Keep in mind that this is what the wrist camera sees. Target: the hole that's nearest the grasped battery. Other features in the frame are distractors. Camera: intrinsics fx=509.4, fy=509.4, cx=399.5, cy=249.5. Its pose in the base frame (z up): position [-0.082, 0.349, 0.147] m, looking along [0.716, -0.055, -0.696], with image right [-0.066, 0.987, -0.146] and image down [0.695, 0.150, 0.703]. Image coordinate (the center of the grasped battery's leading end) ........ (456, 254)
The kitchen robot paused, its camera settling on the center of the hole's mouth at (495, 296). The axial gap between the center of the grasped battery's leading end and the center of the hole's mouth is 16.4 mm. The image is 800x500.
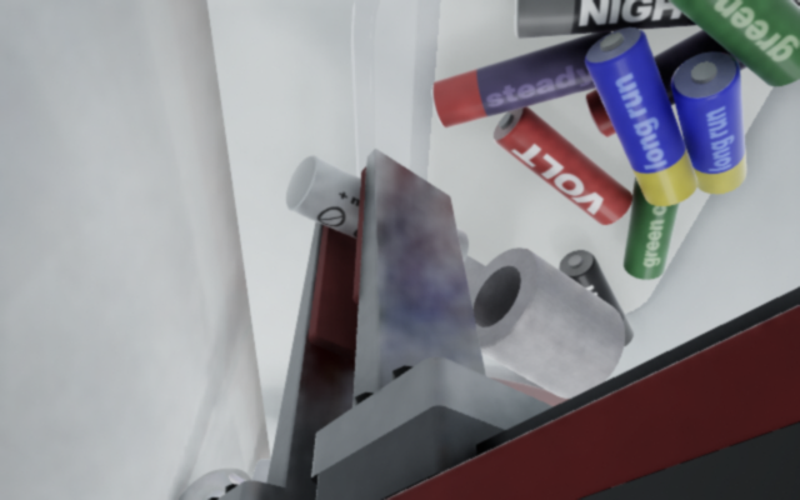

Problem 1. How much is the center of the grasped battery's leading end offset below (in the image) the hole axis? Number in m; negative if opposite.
-0.0040

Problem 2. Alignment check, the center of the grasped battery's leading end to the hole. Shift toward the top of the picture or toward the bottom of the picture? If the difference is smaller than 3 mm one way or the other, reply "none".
down

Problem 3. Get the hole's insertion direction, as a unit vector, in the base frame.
[0.52, 0.85, 0.00]

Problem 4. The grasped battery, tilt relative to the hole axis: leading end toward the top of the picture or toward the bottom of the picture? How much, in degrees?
6° up

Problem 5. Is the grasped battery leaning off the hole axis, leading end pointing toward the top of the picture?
yes

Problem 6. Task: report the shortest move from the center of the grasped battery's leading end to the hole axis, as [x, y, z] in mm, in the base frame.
[1.2, -0.8, 4.5]

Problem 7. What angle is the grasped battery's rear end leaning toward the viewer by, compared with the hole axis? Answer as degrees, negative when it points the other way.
13

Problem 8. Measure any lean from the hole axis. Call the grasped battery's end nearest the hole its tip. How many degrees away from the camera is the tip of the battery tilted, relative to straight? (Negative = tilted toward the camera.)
13°

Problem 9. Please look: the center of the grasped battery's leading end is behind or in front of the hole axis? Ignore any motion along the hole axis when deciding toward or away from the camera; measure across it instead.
behind

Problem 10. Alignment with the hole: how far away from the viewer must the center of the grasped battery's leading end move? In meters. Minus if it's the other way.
-0.0025
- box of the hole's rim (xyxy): [472, 265, 521, 327]
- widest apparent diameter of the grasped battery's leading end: 45 px
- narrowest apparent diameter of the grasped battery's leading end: 28 px
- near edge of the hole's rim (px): (512, 306)
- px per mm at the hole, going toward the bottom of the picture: 3.5
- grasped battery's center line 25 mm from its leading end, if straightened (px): (384, 208)
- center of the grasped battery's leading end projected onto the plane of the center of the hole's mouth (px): (499, 281)
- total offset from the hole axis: 0.0047 m
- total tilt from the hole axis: 15°
